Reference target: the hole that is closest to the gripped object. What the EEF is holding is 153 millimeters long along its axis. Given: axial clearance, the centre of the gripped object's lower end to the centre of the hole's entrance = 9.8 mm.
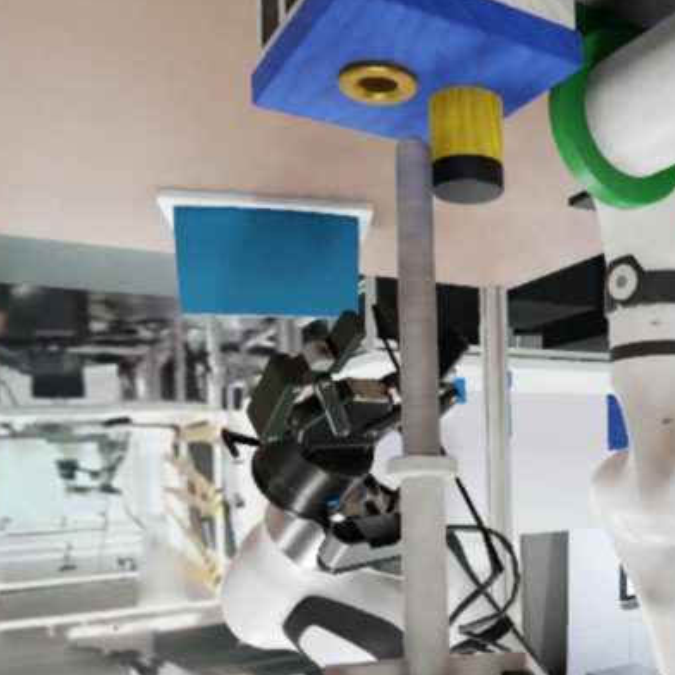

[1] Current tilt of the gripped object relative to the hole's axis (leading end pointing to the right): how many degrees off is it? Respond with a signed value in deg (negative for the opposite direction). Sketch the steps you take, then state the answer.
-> Leading end at (413, 140)
50 mm back along its center line: (418, 357)
If it were straight, that would be at (418, 365)
The difference has a component of 0.1 px to the left
At about 4.65 px/mm, that's 0.1 / 4.65 = 0.0 mm
Its back end leans asin(0.0 / 50) = 0° that way
=> 0

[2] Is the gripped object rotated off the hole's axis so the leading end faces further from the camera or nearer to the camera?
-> further

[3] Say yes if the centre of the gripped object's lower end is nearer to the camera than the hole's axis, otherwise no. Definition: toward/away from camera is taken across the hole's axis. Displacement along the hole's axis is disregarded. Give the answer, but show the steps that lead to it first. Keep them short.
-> Leading end at (413, 140), hole at (378, 88)
Gap along the axis ≈ 9.8 mm
Pushed straight in, it lands at (411, 97)
Its miss has a component of 7.1 px further from the camera
Scale that way ≈ 2.09 px/mm
Offset = 7.1 / 2.09 = 3.4 mm
=> no
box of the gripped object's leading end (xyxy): [396, 131, 429, 150]
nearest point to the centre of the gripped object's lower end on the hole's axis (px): (379, 133)
